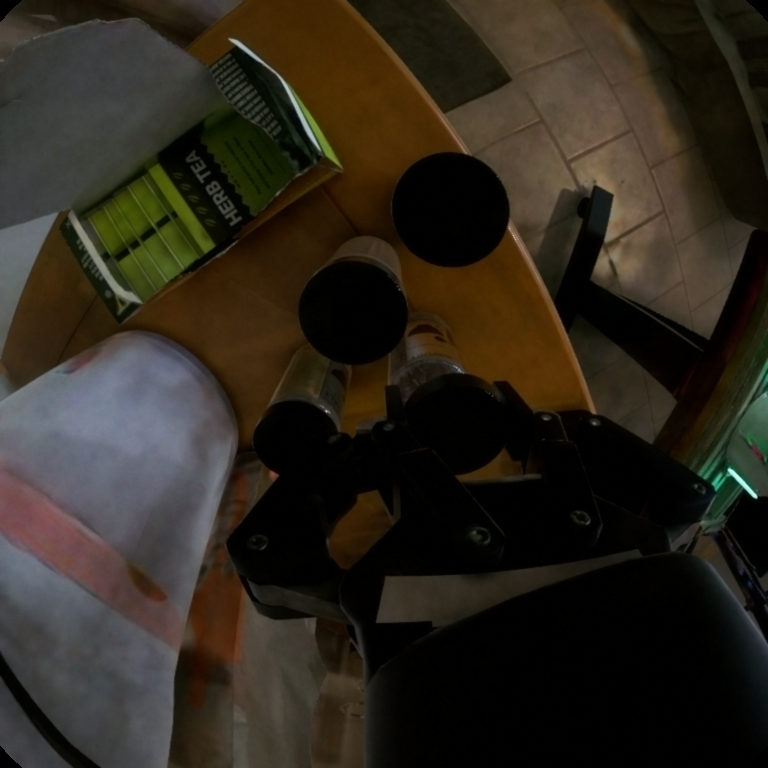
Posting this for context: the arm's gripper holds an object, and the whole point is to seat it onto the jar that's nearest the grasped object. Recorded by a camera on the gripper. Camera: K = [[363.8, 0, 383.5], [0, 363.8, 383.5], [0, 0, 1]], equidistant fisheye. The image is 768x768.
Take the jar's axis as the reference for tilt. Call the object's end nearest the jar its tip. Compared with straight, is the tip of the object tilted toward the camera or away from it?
The tip is tilted 3° away from the camera.
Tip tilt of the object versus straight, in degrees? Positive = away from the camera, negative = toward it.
+3°
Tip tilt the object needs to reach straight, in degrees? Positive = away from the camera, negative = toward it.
-3°
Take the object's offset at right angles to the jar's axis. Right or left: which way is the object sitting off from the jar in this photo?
right
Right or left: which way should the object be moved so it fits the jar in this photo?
left
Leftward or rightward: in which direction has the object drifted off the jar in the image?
Rightward
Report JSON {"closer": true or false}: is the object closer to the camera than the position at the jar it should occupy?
{"closer": true}
